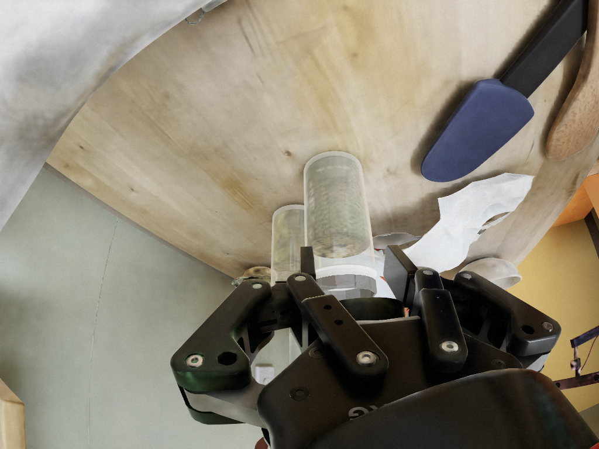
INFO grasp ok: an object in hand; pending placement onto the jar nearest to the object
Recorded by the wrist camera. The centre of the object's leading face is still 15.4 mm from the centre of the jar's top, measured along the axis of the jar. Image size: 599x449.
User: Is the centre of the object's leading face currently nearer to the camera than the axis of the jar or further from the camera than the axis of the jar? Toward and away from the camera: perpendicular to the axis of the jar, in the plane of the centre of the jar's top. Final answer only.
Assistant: Nearer
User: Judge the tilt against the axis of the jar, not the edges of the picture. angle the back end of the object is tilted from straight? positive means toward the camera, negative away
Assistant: +3°
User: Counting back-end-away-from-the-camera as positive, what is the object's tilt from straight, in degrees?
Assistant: -3 degrees
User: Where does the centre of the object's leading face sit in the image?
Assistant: (356, 311)
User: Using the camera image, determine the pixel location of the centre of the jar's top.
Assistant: (342, 297)
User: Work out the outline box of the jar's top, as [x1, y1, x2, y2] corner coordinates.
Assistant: [307, 287, 376, 304]
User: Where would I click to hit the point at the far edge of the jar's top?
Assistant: (343, 304)
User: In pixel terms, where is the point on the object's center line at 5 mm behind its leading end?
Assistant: (357, 320)
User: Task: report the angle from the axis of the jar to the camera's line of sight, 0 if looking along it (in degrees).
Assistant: 76°
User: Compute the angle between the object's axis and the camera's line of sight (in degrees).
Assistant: 76°
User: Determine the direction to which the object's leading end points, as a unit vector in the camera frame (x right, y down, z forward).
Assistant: [-0.01, -0.85, 0.53]
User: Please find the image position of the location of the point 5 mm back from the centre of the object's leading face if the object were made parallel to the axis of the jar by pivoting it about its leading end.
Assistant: (357, 320)
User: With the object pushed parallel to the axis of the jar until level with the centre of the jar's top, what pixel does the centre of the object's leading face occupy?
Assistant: (353, 283)
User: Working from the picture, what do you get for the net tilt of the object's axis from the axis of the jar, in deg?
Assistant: 3°
